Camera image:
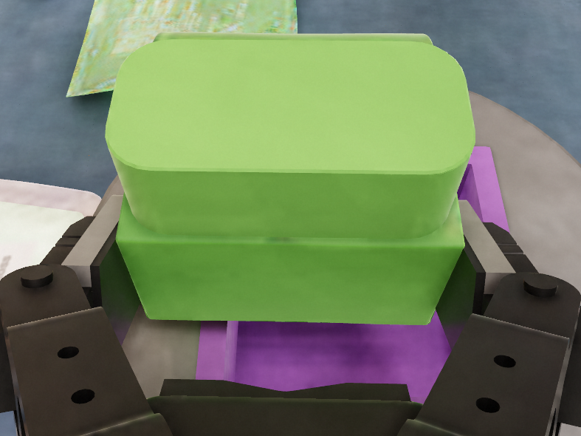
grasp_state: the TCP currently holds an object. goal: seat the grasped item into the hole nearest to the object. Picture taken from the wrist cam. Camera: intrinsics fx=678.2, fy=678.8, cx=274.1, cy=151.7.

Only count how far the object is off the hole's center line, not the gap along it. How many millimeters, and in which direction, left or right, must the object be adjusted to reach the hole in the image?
19.7 mm, right
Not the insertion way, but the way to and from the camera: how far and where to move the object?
8.5 mm closer to the camera
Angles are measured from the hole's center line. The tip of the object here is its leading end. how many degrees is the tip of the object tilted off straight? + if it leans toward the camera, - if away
-3°
